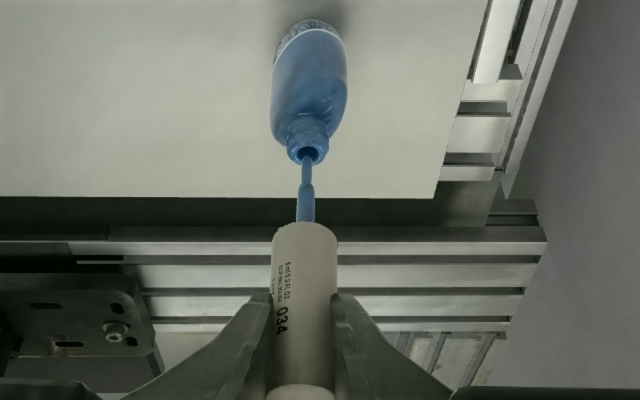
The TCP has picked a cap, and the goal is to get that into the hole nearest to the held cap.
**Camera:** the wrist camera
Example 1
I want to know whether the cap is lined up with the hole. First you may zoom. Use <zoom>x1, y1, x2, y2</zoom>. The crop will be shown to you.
<zoom>240, 120, 370, 250</zoom>
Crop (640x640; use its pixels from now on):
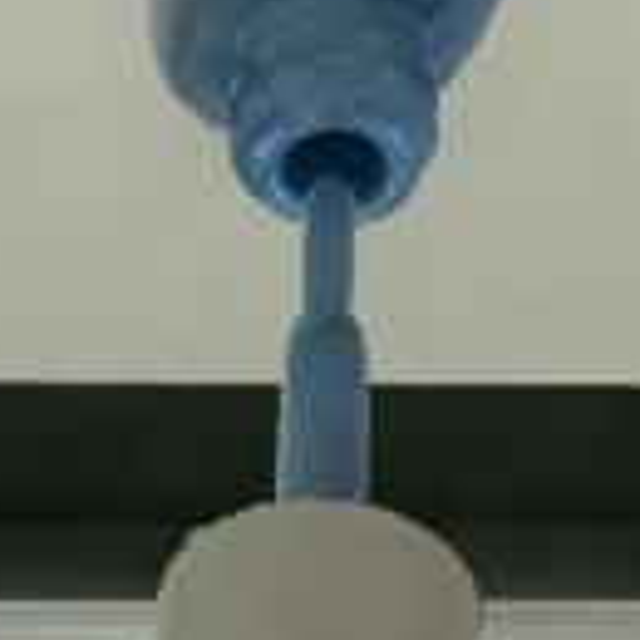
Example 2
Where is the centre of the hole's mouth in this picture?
(334, 170)
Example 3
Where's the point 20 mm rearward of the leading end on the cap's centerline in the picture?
(324, 415)
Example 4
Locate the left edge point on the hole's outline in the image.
(282, 170)
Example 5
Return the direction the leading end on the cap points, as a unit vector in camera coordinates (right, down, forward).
[0.00, -0.70, 0.71]
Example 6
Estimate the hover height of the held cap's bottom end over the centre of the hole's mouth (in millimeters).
1.0
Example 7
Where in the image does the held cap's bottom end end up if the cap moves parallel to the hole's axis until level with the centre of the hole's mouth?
(330, 168)
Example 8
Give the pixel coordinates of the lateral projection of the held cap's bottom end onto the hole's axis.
(334, 182)
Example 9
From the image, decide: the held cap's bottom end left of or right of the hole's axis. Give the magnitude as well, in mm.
0.2 mm left
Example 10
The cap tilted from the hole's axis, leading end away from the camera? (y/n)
Yes
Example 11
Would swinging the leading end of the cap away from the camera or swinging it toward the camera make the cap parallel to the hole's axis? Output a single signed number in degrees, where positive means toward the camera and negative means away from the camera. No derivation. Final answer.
4.0
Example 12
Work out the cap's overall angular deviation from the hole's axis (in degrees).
4.1
